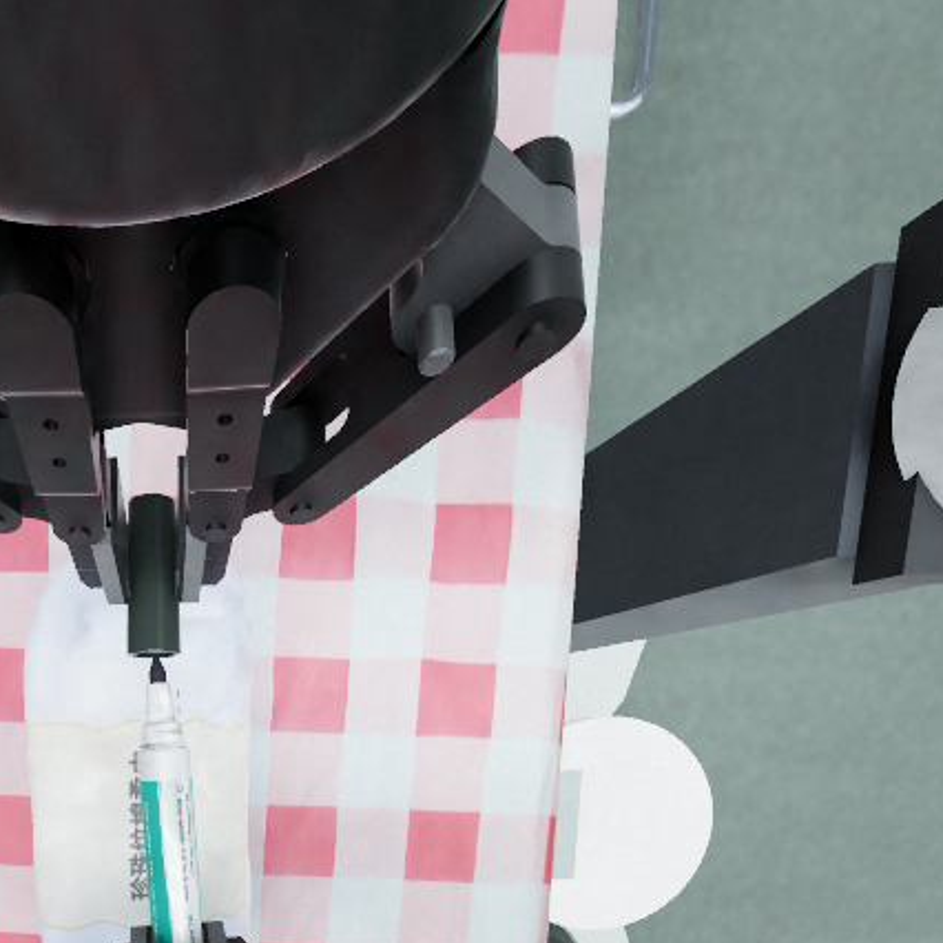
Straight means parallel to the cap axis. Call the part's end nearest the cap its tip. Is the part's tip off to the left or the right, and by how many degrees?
The left, 4°
